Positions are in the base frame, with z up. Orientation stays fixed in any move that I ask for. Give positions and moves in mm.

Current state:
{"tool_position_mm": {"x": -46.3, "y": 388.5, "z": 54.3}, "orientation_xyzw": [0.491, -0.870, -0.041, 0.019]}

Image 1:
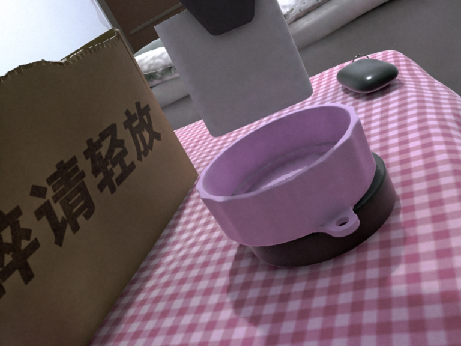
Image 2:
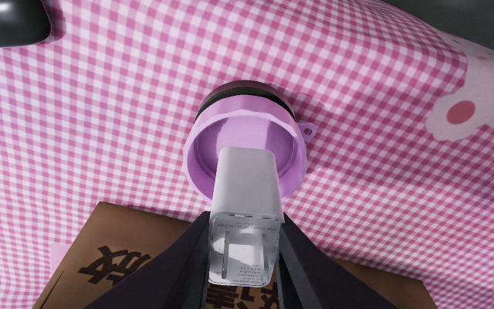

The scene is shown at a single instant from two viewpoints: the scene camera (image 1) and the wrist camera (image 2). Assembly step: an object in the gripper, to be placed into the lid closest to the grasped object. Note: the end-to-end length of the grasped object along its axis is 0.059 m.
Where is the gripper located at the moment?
{"x": -46.3, "y": 388.5, "z": 54.3}

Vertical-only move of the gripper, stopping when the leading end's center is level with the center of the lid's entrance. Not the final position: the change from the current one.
{"x": 0.0, "y": 0.0, "z": -15.8}

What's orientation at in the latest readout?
[0.491, -0.870, -0.041, 0.019]
